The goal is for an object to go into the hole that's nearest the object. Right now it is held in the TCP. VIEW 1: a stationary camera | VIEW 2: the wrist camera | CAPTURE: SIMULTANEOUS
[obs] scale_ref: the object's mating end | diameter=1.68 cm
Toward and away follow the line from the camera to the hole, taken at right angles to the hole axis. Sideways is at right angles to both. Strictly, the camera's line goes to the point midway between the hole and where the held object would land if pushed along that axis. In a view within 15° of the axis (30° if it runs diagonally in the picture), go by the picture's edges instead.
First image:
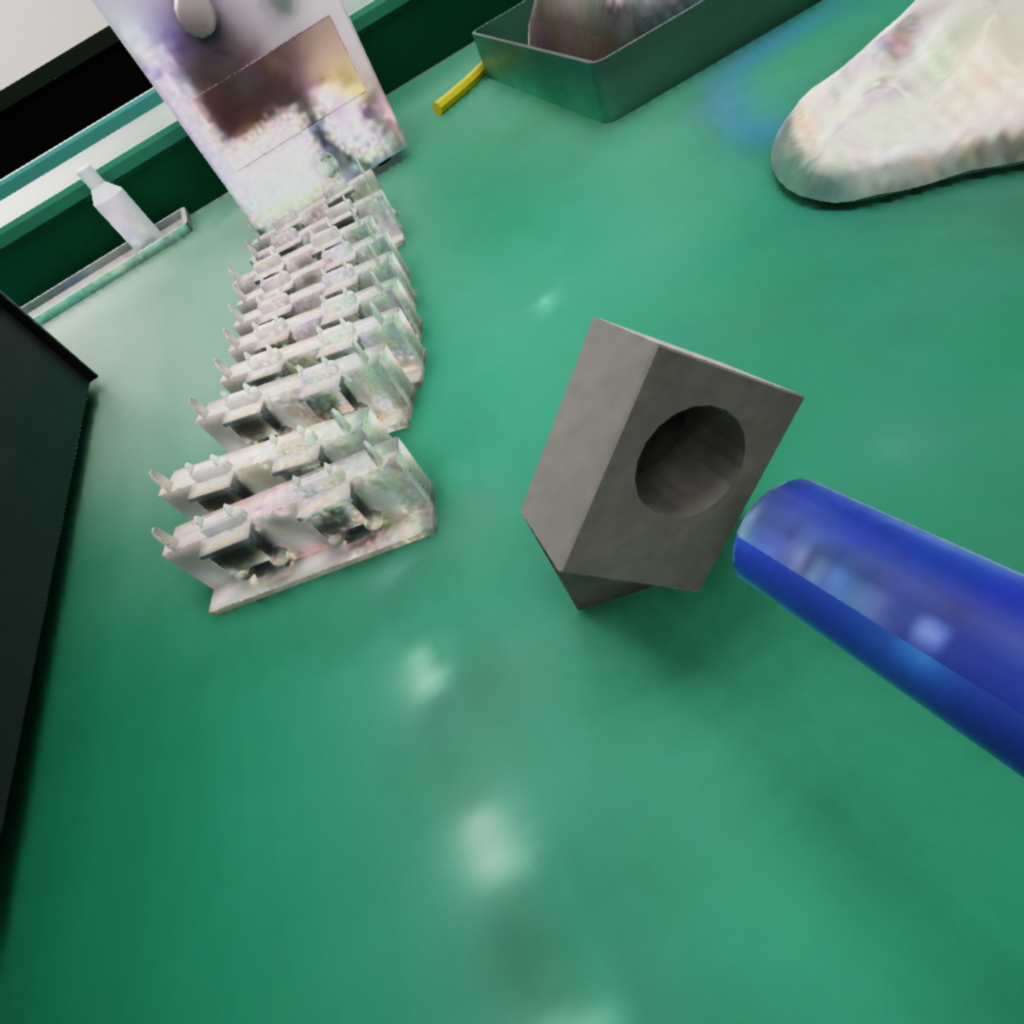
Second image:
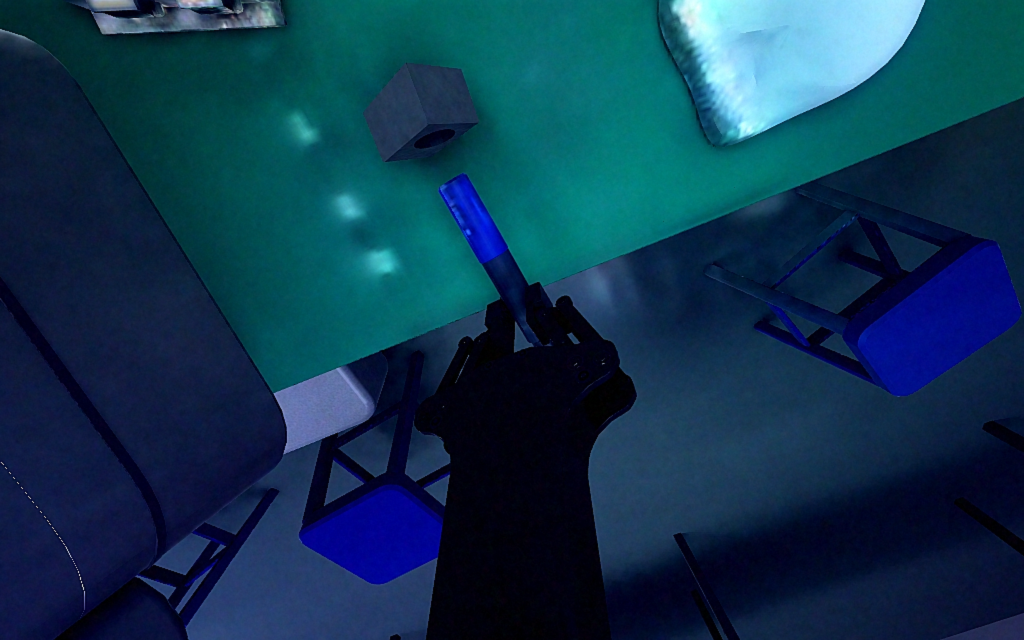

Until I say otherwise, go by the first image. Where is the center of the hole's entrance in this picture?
(691, 464)
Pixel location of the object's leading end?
(771, 528)
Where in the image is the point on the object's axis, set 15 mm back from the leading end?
(872, 585)
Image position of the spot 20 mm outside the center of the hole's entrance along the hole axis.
(769, 521)
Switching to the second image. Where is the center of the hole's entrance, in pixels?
(434, 139)
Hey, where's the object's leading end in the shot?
(451, 180)
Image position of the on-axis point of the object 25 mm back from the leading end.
(477, 225)
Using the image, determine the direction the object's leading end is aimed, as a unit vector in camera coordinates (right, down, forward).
[-0.49, -0.81, -0.33]
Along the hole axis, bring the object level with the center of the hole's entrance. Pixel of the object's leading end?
(436, 140)
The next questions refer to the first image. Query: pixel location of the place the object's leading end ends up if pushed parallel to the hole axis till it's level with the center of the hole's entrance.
(695, 473)
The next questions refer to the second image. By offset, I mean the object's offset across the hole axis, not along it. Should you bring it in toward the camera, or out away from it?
In toward the camera
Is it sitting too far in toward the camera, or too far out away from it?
Too far out away from it
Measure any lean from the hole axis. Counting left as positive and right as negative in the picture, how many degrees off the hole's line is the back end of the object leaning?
-10.3°
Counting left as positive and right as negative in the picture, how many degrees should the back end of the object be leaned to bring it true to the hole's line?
10.3°
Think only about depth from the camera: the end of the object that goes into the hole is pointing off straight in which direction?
Toward the camera
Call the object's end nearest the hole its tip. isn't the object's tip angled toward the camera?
yes
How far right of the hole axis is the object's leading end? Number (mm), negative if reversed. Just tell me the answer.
0.4
